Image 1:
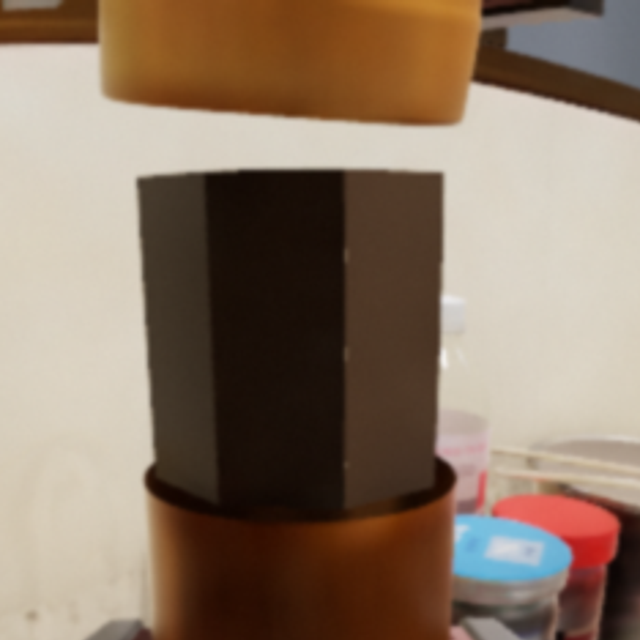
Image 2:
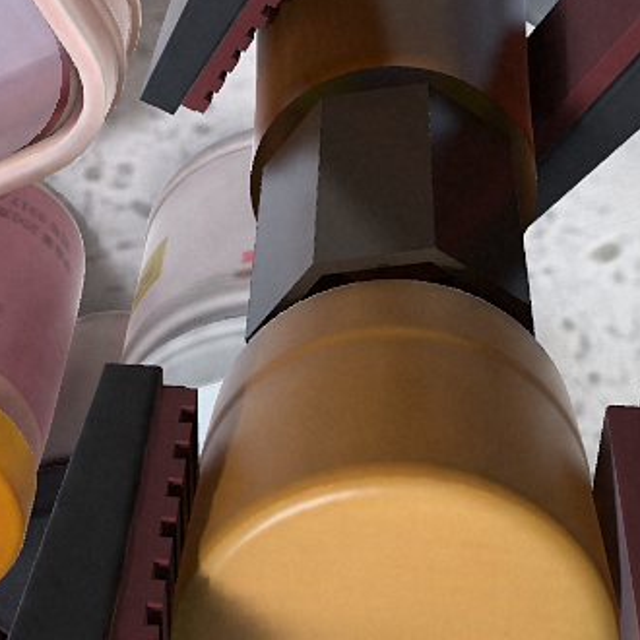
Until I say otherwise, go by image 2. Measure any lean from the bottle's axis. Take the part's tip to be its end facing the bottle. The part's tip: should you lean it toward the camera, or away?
toward
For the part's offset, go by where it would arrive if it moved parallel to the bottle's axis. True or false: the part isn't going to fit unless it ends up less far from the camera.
True
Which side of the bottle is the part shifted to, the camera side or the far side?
The far side, 3 mm.
